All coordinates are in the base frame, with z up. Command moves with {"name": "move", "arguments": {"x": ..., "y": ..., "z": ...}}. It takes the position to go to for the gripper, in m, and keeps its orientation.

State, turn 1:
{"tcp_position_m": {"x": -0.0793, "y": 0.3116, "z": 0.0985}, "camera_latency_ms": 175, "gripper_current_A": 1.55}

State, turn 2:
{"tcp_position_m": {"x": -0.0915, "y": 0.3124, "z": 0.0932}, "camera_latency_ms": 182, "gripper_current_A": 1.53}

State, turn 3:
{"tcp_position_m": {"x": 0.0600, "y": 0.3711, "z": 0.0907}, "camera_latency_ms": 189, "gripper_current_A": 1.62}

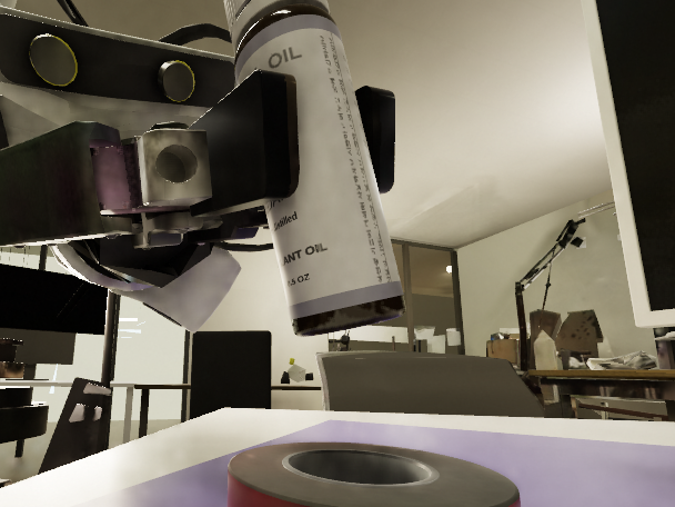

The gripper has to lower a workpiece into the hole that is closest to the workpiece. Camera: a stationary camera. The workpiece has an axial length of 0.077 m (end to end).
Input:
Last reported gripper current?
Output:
1.62 A
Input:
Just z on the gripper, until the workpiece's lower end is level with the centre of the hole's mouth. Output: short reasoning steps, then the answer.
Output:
Now at {"x": 0.0600, "y": 0.3711, "z": 0.0907}
Move by {"x": 0.0000, "y": 0.0000, "z": -0.0277}
x: 0.0600 + 0.0000 = 0.0600
y: 0.3711 + 0.0000 = 0.3711
z: 0.0907 - 0.0277 = 0.0630
Final answer: {"name": "move", "arguments": {"x": 0.0600, "y": 0.3711, "z": 0.0630}}
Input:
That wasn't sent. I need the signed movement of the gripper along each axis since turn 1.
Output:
{"x": 0.1393, "y": 0.0595, "z": -0.0078}
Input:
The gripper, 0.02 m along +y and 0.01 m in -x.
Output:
{"name": "move", "arguments": {"x": 0.0500, "y": 0.3911, "z": 0.0907}}
